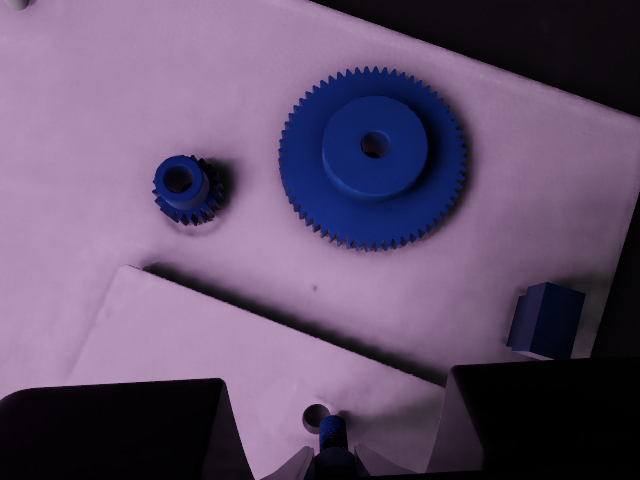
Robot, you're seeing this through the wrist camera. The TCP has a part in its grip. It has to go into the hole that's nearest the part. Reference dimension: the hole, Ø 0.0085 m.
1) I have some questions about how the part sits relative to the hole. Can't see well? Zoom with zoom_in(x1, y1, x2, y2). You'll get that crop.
zoom_in(280, 340, 420, 480)
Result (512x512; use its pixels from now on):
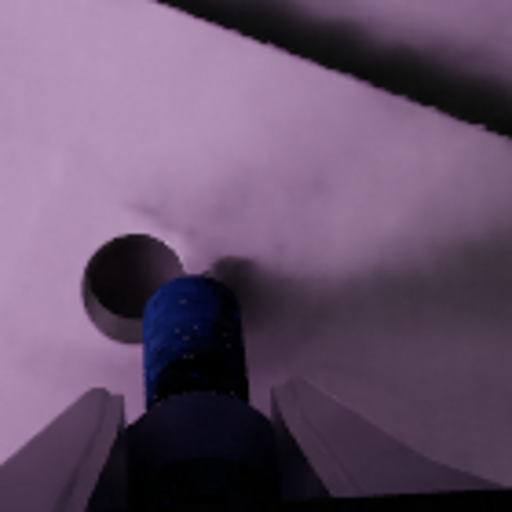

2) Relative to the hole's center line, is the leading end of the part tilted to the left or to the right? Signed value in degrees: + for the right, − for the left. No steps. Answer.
-1

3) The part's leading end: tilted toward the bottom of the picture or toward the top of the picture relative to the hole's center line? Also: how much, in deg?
Up, 23°

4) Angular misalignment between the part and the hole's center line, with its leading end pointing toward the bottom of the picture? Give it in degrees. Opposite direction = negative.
-23

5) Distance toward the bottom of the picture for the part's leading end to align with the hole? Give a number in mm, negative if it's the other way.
-1.6

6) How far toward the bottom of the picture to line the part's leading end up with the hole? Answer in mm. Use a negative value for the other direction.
-1.6
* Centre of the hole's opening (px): (135, 288)
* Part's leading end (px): (191, 315)
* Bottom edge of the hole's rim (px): (135, 343)
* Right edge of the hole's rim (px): (189, 288)
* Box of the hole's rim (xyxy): [83, 233, 188, 343]
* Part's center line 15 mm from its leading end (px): (198, 425)

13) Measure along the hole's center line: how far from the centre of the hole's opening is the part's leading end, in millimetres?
Unclear when looking along the axis: roughly 0 to 16 mm. A look from the side would settle it.
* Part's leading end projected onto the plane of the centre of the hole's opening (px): (190, 308)
